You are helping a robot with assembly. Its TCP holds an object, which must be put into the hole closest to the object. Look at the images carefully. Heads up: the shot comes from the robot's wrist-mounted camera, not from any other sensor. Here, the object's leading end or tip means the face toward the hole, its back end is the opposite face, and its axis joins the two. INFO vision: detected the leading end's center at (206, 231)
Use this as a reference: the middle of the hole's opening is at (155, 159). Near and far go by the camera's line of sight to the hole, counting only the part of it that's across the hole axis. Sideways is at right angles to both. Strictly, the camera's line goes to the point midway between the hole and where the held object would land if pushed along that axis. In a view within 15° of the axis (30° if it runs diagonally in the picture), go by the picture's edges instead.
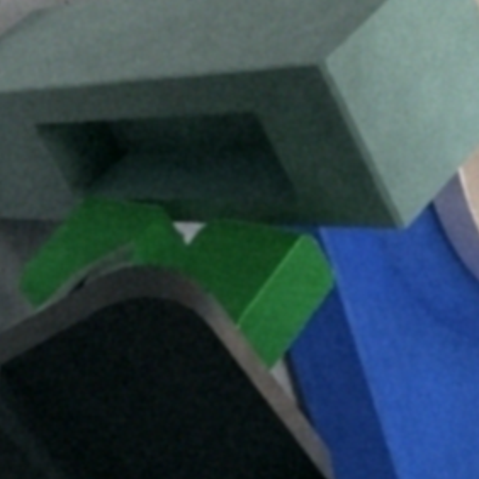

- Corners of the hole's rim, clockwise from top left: (33, 123), (254, 111), (300, 200), (75, 198)
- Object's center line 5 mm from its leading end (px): (186, 255)
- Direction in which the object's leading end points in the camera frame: [0.59, -0.66, 0.47]
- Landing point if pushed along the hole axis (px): (216, 221)
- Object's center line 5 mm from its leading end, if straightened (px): (185, 251)
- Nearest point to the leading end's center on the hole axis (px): (145, 168)

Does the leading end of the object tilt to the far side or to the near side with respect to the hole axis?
Near side

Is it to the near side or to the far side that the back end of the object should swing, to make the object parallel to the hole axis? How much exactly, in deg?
6.8° to the near side

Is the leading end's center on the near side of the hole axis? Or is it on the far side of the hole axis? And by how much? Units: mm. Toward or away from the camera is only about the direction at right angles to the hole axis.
0 mm

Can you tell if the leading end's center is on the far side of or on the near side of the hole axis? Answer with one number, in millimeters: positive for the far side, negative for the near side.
0

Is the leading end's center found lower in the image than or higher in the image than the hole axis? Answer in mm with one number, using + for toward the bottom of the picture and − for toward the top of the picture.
13

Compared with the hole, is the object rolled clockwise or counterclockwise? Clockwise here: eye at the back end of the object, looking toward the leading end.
Clockwise

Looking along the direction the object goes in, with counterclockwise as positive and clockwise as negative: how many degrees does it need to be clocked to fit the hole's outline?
5.5°

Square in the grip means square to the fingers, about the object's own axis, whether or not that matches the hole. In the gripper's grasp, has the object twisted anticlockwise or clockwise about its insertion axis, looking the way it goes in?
Clockwise

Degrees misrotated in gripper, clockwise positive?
+6.0°
